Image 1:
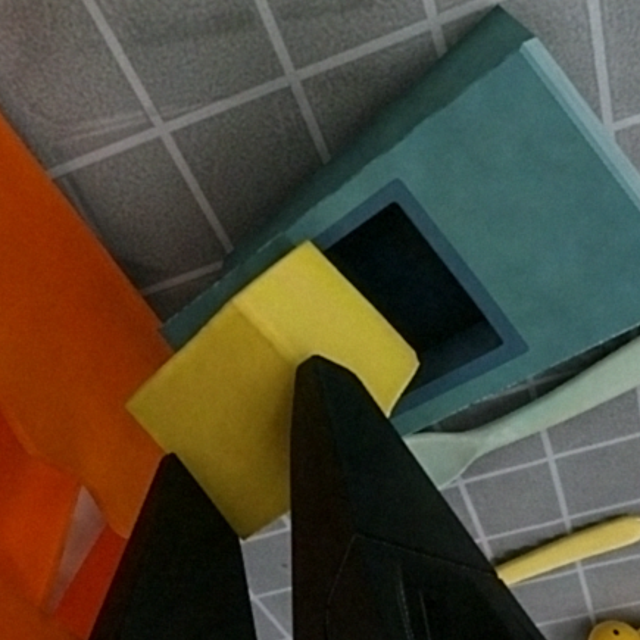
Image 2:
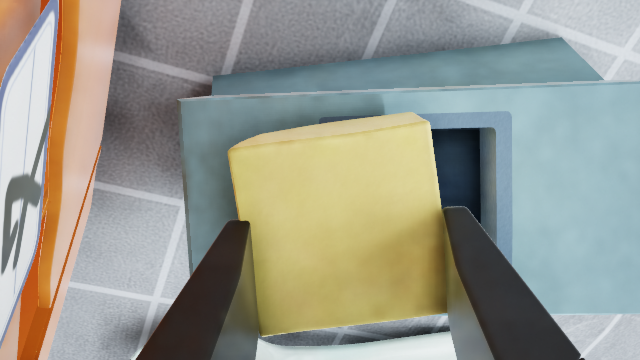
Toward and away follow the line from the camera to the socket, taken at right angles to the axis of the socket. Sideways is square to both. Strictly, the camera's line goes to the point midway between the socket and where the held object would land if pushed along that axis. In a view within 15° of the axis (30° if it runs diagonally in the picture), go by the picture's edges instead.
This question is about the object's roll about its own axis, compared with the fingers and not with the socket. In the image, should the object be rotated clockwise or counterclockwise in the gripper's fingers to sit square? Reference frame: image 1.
clockwise
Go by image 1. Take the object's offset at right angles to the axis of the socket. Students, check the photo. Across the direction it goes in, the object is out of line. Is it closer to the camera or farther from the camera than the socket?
Farther
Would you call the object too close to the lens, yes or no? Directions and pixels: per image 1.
No
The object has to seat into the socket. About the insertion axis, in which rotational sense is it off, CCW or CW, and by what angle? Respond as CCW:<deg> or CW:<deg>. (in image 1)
CCW:6
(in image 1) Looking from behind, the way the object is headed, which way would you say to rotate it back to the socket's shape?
Clockwise.
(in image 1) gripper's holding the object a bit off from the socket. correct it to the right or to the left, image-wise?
to the right
